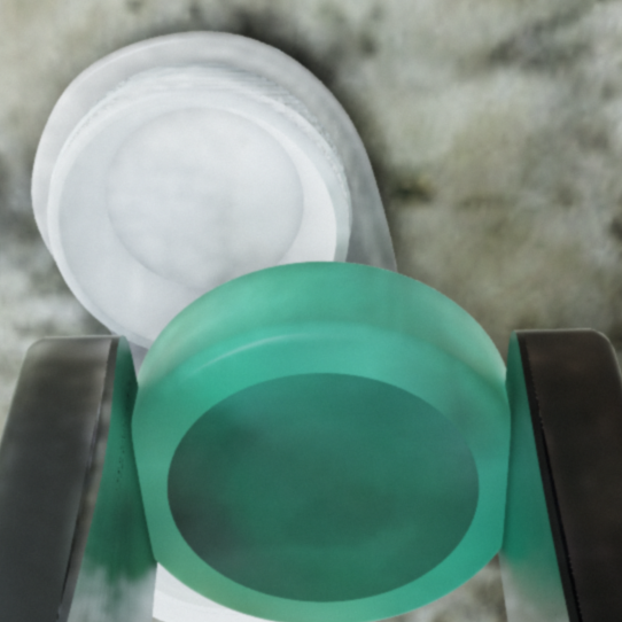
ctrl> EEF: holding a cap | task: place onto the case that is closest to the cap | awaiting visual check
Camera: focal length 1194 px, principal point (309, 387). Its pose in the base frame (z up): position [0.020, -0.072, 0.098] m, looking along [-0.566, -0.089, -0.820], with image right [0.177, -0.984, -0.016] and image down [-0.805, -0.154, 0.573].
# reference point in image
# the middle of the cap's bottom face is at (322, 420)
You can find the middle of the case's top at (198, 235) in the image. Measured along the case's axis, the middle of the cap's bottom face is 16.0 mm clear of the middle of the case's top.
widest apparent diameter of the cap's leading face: 379 px
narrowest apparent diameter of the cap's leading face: 293 px
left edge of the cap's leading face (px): (133, 403)
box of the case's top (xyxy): [45, 89, 349, 361]
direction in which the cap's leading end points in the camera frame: [0.01, -0.61, 0.79]
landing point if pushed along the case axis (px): (324, 317)
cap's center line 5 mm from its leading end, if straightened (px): (322, 458)
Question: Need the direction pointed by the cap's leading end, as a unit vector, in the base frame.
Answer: [0.05, 0.02, -1.00]
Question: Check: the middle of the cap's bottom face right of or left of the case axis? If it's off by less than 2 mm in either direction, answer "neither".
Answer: right
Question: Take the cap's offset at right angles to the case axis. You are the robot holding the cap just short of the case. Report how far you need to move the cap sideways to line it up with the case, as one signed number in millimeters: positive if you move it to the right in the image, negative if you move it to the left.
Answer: -12 mm
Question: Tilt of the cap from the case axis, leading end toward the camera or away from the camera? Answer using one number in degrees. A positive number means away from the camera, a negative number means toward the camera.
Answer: -3
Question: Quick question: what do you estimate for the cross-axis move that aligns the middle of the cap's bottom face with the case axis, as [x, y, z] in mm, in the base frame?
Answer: [6.2, 12.5, 0.0]
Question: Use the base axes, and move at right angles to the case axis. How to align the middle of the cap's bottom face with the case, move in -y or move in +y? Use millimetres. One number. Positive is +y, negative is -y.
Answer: +12
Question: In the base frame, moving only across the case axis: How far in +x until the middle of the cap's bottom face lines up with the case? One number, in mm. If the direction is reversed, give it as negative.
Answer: +6
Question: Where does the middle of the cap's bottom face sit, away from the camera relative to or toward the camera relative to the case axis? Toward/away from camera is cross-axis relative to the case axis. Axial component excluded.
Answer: away
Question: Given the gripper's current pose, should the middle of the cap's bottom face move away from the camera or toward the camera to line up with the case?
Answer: toward
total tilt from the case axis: 3°
